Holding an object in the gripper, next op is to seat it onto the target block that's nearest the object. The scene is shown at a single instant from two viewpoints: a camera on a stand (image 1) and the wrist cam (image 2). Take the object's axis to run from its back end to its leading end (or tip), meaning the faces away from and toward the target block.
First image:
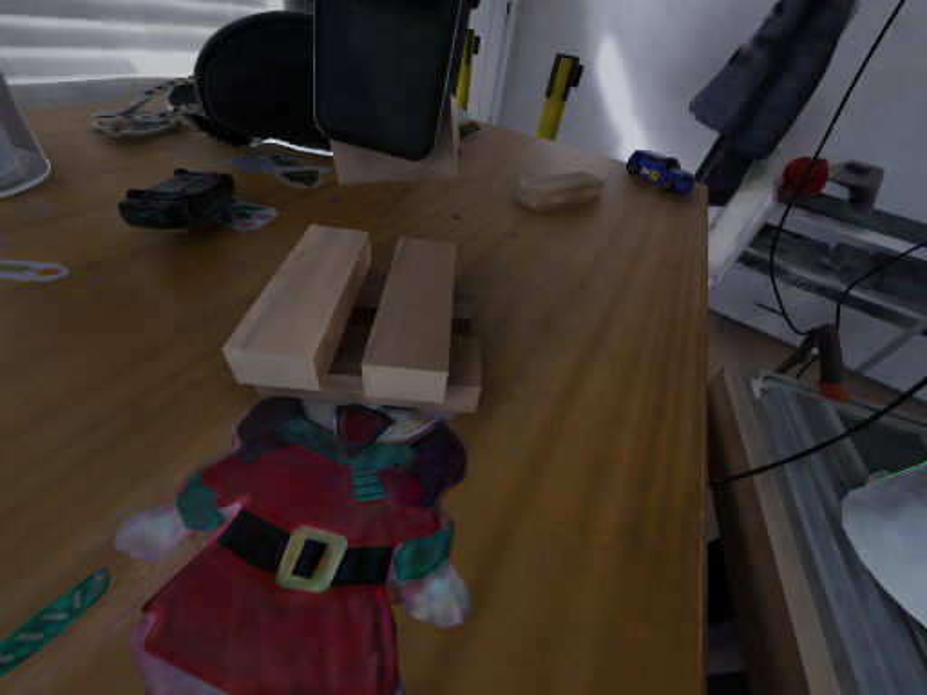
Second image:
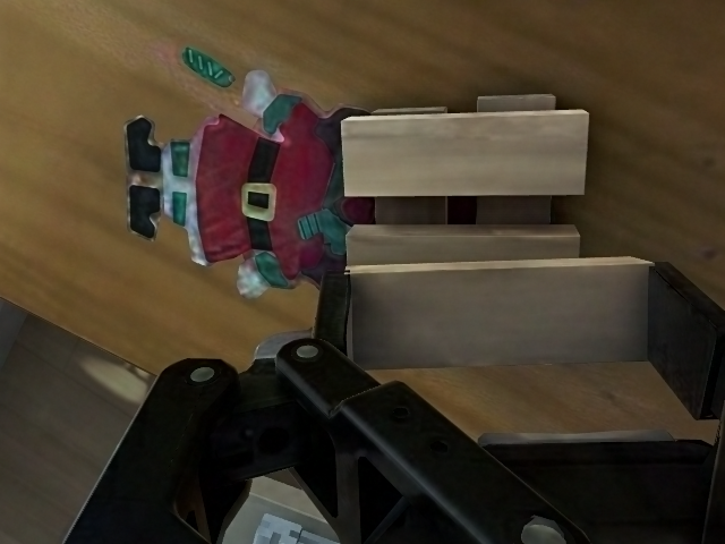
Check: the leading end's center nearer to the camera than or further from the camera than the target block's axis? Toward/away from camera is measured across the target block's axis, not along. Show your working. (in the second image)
The second image: leading end at (488, 306), target block at (459, 271)
The first image: leading end at (416, 159), target block at (419, 290)
Let g be the gap along the axis, d the offset away from the second image's camera, and s the offset to the right in the second image
s ≈ 9.2 mm
In the second image it looks 8.3 mm out along the axis: 0.32 g + 0.95 d - 0.06 s = 8.3
In the first image it looks 38.1 mm out along the axis: 0.81 g - 0.07 d + 0.58 s = 38.1
Solving: g = 40.1 mm, d = -4.2 mm
So: nearer

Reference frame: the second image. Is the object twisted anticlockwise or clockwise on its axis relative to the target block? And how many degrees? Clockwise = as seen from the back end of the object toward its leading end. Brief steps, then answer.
Across its leading end, its midline runs from (347, 311) to (630, 301)
Matched to the target block, that would run from (347, 310) to (630, 303)
So it's rolled about 0°
So: 0°

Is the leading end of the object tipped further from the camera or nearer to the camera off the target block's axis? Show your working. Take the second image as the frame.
Leading end at (488, 306)
10 mm back along its center line: (495, 314)
If it were straight, that would be at (488, 321)
The difference has a component of 7.1 px nearer to the camera
At about 3.69 px/mm, that's 7.1 / 3.69 = 1.9 mm
Its back end leans asin(1.9 / 10) = 11° that way, so its leading end points further from the camera
So: further

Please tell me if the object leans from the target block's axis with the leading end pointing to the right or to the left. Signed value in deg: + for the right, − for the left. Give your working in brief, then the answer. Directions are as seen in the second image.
Leading end at (488, 306)
10 mm back along its center line: (495, 314)
If it were straight, that would be at (488, 321)
The difference has a component of 6.9 px to the right
At about 4.06 px/mm, that's 6.9 / 4.06 = 1.7 mm
Its back end leans asin(1.7 / 10) = 10° that way, so its leading end points to the left
So: -10

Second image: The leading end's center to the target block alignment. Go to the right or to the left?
left

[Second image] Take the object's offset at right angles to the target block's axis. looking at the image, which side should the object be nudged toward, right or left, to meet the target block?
left
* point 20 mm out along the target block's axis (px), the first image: (421, 238)
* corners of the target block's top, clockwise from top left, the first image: (399, 235), (457, 243), (449, 374), (359, 365)
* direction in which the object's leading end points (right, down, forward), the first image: [0.05, 0.83, 0.56]
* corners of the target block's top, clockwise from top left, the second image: (344, 234), (581, 234), (576, 309), (348, 304)
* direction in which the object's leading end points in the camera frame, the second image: [0.01, -0.13, 0.99]
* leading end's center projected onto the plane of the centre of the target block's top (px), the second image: (488, 261)
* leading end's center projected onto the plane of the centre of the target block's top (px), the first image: (412, 274)

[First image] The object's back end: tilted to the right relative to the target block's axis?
no

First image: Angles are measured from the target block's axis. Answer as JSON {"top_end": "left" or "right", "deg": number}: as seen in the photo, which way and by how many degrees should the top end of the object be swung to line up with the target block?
{"top_end": "right", "deg": 10}
